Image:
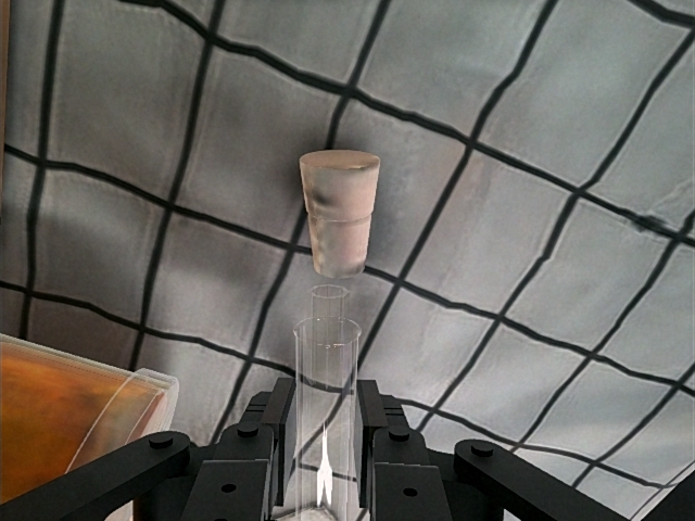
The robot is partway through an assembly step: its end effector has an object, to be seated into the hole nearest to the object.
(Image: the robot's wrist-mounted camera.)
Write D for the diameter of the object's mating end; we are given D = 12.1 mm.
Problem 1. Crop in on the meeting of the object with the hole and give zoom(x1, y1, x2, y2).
zoom(240, 230, 430, 420)
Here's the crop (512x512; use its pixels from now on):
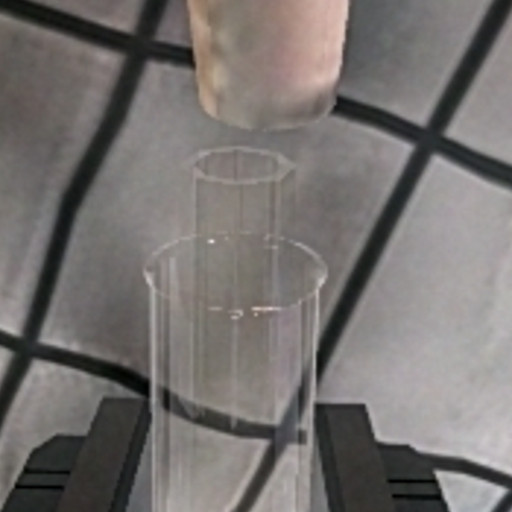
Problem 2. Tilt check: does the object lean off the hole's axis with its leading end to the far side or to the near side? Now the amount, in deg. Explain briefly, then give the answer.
Leading end at x=238, y=164
30 mm back along its center line: x=233, y=404
If it were straight, that would be at x=240, y=378
The difference has a component of 28.9 px to the near side
At about 5.51 px/mm, that's 28.9 / 5.51 = 5.2 mm
Its tail end leans asin(5.2 / 30) = 10° that way, so its leading end points to the far side
So: Far side, 10°
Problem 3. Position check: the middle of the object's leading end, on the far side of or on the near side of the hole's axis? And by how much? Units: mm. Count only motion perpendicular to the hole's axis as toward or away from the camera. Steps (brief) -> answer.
Leading end at x=238, y=164, hole at x=267, y=100
Gap along the axis ≈ 8.2 mm
Pushed straight in, it lands at x=237, y=99
Its miss has a component of 0.9 px to the far side
Scale that way ≈ 4.12 px/mm
Offset = 0.9 / 4.12 = 0.2 mm
So: Far side, 0.2 mm
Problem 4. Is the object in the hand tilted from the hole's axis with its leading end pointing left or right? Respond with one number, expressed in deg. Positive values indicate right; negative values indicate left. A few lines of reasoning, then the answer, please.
Leading end at x=238, y=164
30 mm back along its center line: x=233, y=404
If it were straight, that would be at x=240, y=378
The difference has a component of 6.7 px left
At about 8.32 px/mm, that's 6.7 / 8.32 = 0.8 mm
Its tail end leans asin(0.8 / 30) = 2° that way, so its leading end points right
So: 2
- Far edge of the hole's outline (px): x=267, y=73
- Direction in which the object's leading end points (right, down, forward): [0.03, -0.96, -0.27]
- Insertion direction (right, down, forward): [0.01, -0.90, -0.43]
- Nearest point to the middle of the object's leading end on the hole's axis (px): x=267, y=165
